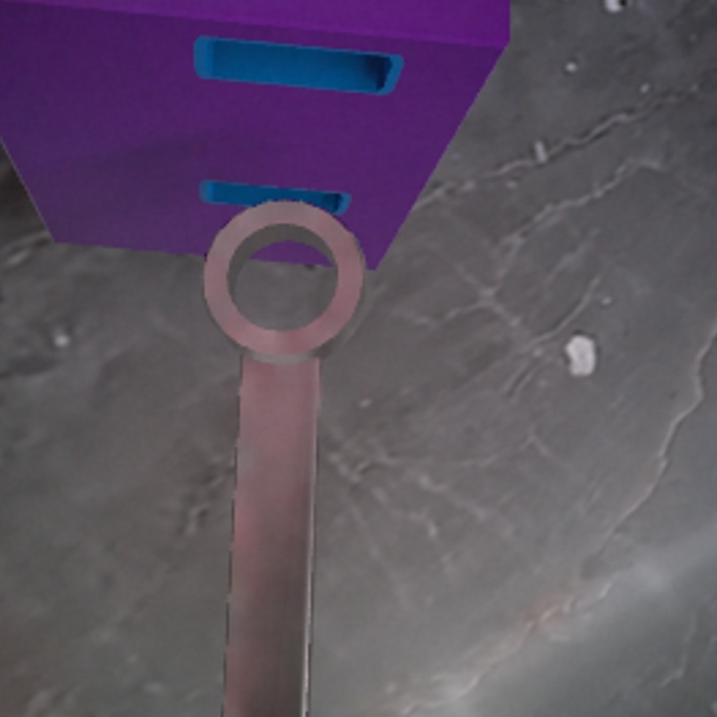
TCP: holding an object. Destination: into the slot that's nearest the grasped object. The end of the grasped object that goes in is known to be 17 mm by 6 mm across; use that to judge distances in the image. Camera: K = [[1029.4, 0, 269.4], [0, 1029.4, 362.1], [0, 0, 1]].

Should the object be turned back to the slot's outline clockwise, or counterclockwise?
clockwise

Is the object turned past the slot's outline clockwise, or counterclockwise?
counterclockwise

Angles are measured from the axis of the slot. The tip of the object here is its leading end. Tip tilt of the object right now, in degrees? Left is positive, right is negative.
+2°

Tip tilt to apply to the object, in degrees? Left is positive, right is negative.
-2°

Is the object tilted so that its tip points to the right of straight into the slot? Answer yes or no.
no

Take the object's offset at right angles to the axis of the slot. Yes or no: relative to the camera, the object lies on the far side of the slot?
Yes

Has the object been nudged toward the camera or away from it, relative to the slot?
Away from it
